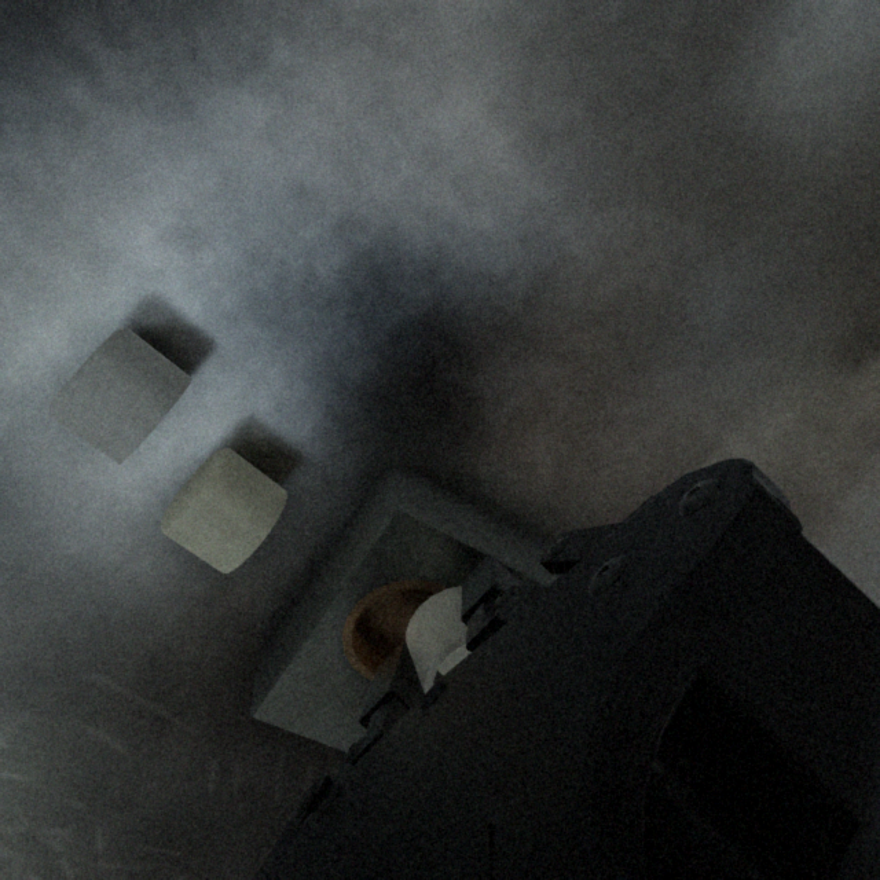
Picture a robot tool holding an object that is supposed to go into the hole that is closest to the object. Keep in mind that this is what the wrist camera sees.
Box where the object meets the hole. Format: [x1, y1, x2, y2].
[310, 470, 670, 830]
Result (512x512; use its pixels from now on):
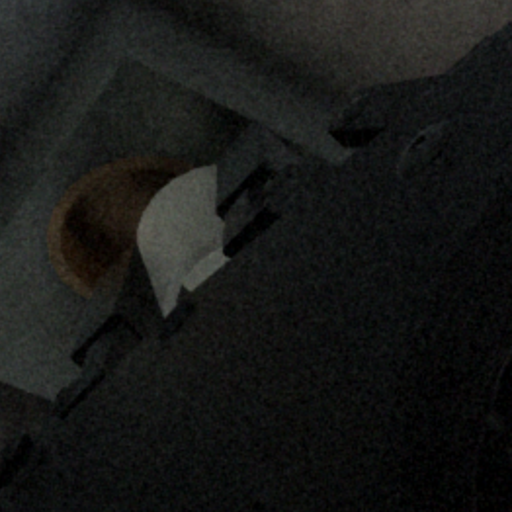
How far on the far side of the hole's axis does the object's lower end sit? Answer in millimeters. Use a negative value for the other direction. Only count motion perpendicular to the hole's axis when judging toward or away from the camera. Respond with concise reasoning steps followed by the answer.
Leading end at (205, 222), hole at (141, 234)
Gap along the axis ≈ 3.2 mm
Pushed straight in, it lands at (201, 207)
Its miss has a component of 14.4 px toward the camera
Scale that way ≈ 6.08 px/mm
Offset = 14.4 / 6.08 = 2.4 mm
=> -2.4
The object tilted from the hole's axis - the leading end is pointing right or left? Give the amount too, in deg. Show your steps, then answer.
Leading end at (205, 222)
10 mm back along its center line: (229, 272)
If it were straight, that would be at (218, 275)
The difference has a component of 11.3 px right
At about 8.32 px/mm, that's 11.3 / 8.32 = 1.4 mm
Its rear end leans asin(1.4 / 10) = 8° that way, so its leading end points left
=> Left, 8°
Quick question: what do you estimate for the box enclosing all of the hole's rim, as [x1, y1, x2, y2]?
[60, 168, 220, 297]
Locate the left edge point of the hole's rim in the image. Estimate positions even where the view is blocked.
(61, 252)
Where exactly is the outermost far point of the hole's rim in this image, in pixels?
(154, 296)
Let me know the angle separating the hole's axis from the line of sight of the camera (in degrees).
39°
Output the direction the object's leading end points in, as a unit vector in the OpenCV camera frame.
[-0.27, -0.36, 0.89]
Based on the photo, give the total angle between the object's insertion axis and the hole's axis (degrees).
8°
